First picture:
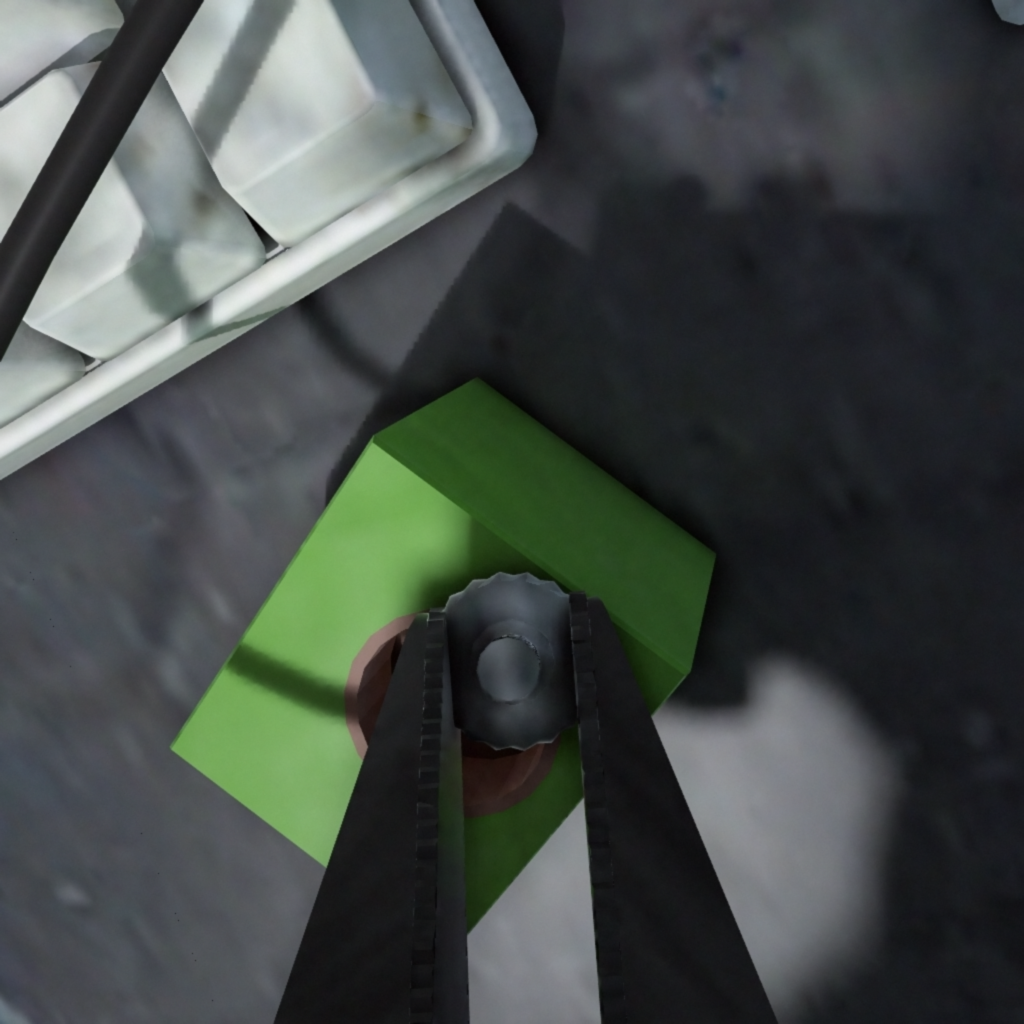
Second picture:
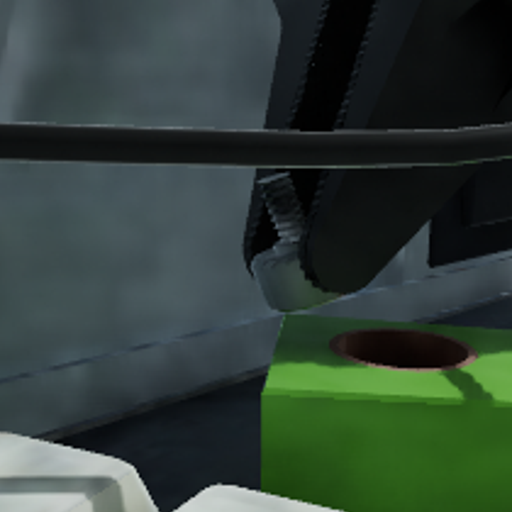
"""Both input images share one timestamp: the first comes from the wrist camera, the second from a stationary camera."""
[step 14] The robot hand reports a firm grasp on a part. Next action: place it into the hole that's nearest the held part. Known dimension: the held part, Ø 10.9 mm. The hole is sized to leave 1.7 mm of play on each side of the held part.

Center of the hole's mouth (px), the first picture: [450, 715]
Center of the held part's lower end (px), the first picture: [514, 656]
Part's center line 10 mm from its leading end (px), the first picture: [509, 666]
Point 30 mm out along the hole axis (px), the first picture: [280, 971]
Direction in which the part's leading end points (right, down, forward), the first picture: [0.03, 0.07, 1.00]
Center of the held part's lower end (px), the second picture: [318, 293]
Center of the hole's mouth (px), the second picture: [404, 348]
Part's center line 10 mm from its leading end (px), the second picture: [283, 204]
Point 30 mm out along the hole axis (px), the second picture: [421, 65]
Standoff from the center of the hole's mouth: 0.005 m
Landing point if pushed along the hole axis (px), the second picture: [317, 340]
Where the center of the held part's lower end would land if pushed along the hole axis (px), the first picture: [531, 628]

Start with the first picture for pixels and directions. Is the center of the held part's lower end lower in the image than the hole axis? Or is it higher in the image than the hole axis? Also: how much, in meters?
Higher, 0.007 m

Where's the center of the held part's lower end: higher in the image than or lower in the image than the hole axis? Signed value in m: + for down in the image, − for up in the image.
-0.007

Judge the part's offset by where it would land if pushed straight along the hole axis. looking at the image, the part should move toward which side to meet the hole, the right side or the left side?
the left side

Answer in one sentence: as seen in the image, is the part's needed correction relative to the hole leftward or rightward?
Its needed correction is leftward.

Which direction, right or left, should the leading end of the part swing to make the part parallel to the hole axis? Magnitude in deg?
Right, 11°

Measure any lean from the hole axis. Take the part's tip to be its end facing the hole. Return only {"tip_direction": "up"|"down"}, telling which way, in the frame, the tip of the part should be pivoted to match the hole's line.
{"tip_direction": "up"}

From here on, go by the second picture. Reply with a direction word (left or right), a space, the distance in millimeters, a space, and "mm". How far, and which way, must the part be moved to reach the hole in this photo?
right 9 mm

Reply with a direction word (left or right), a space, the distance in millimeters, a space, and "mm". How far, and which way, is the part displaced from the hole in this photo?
left 9 mm
